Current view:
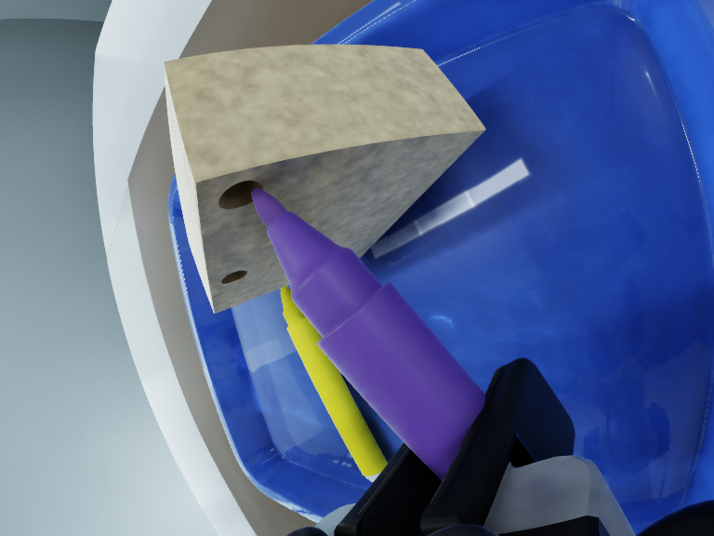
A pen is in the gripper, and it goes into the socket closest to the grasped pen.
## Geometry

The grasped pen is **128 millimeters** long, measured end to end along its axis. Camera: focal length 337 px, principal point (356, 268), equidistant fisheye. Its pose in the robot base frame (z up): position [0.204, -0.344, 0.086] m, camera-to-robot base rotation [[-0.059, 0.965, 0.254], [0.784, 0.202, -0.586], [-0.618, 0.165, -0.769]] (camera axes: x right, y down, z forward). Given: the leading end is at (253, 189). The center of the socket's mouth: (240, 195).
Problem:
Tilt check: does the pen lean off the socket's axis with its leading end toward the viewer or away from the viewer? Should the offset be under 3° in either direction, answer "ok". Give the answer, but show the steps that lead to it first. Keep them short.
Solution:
If it were straight, the pen would be seen about 61° from end-on
It's seen about 63° from end-on
Its tail end leans 63 - 61 = 2° away from the viewer, so its leading end points toward the viewer
So: ok
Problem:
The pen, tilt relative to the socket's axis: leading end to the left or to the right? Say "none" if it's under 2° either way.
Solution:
Left
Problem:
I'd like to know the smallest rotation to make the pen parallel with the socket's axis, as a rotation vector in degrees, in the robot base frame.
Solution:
[7, -9, -8]
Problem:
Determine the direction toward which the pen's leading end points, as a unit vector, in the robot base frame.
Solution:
[-0.67, -0.72, 0.20]
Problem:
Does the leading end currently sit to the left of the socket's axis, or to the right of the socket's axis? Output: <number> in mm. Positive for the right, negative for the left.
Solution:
2.5
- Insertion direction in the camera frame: [-0.44, -0.88, 0.17]
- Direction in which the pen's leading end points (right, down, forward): [-0.65, -0.76, 0.10]
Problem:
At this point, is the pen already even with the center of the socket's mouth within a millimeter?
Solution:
Yes
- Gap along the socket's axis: 0.2 mm
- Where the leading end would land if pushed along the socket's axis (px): (253, 188)
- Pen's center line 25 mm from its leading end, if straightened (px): (311, 319)
